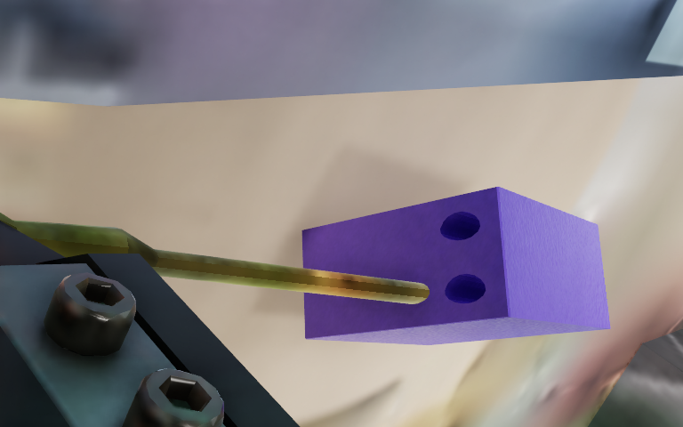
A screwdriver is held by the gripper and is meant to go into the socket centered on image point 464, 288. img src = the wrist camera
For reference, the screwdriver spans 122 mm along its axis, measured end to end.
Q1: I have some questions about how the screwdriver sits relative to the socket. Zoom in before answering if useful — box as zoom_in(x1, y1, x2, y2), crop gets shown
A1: zoom_in(250, 107, 570, 427)
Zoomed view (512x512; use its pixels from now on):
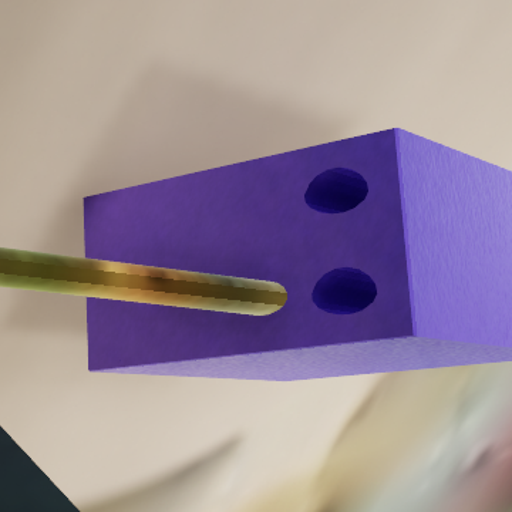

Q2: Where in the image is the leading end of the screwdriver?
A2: (266, 298)

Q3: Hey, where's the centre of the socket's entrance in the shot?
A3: (343, 291)

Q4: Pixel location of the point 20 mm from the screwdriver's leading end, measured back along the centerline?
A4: (108, 278)

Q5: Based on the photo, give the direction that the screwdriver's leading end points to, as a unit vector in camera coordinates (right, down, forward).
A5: [0.78, 0.16, 0.61]

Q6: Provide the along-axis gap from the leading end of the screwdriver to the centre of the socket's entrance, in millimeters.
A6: 21.3

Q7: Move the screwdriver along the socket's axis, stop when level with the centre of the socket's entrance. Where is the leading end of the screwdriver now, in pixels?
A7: (370, 313)

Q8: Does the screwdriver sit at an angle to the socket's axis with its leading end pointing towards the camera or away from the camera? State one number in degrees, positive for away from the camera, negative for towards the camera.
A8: -12

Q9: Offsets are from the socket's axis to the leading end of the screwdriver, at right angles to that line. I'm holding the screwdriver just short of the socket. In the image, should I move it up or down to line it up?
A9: up

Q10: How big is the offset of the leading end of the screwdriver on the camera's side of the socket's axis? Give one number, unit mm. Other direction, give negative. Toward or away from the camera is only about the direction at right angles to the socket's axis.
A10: 3.9

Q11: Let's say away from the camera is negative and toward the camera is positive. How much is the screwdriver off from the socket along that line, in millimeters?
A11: +3.9 mm
